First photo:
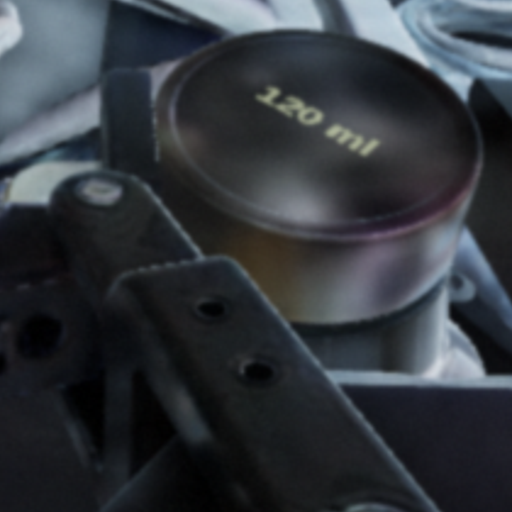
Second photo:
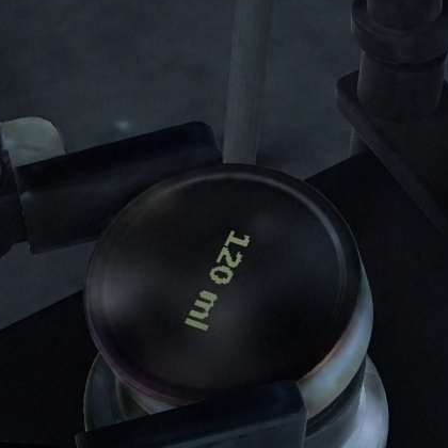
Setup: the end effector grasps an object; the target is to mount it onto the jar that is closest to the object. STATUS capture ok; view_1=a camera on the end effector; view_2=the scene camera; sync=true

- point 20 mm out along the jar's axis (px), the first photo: x=297, y=134
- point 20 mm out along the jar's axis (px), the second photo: x=243, y=280
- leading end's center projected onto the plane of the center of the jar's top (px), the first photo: x=301, y=254
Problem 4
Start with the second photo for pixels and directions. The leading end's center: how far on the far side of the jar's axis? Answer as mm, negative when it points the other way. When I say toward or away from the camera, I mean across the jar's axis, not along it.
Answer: -0.4
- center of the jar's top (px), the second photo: x=240, y=343
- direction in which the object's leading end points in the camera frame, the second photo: [0.25, 0.46, 0.85]
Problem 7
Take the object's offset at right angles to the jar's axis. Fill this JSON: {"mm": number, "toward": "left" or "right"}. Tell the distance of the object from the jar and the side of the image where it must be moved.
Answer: {"mm": 0.7, "toward": "right"}
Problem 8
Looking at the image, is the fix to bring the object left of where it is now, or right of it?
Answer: The fix is to bring it right.
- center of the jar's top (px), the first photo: x=299, y=251
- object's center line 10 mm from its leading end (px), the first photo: x=310, y=153
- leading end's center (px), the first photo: x=300, y=203
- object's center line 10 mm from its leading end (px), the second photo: x=226, y=295
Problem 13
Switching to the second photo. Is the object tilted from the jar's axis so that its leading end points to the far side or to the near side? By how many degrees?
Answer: 11° to the far side
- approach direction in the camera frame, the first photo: [0.07, 0.94, 0.33]
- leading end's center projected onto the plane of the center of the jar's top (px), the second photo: x=236, y=345
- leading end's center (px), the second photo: x=237, y=318
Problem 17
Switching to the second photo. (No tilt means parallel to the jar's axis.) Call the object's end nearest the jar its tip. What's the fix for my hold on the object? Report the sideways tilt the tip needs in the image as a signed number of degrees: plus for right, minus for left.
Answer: -13°
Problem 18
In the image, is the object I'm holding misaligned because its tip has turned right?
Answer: Yes
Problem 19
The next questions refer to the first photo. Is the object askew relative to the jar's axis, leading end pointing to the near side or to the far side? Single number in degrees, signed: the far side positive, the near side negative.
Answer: 15
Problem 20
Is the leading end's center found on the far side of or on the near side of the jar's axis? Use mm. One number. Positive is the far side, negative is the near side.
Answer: -0.8
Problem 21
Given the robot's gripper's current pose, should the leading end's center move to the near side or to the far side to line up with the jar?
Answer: far side
